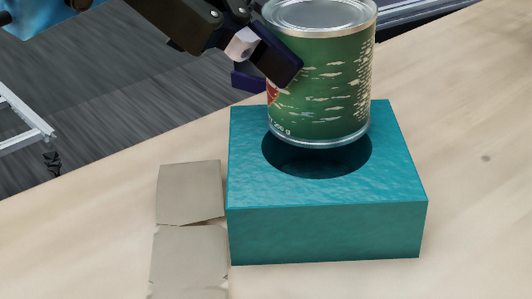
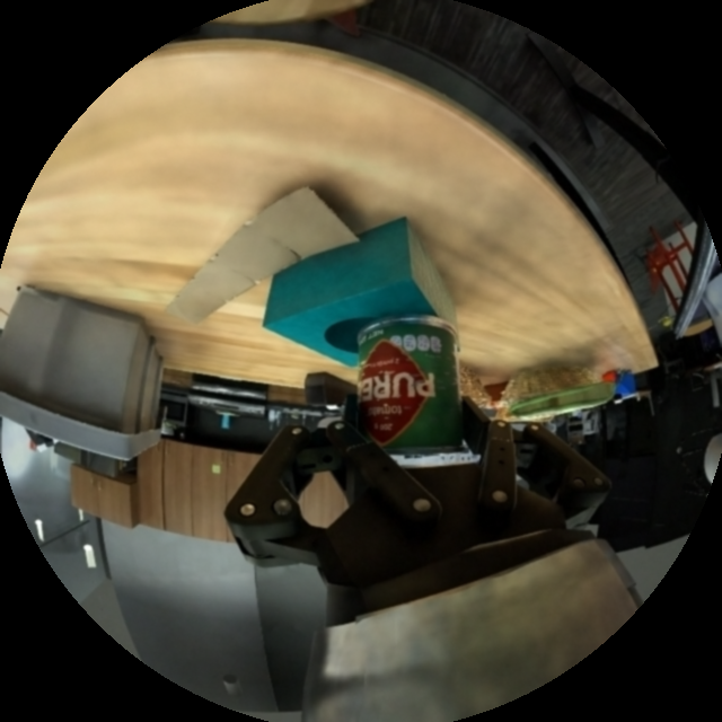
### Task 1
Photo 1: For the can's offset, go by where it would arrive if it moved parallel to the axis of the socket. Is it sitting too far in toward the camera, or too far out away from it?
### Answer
Too far out away from it
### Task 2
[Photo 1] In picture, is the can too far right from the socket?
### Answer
Yes
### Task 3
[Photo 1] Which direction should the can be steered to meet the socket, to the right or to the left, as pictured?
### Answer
It should be steered to the left.
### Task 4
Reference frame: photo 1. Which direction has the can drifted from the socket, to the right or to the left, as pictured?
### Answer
It has drifted to the right.
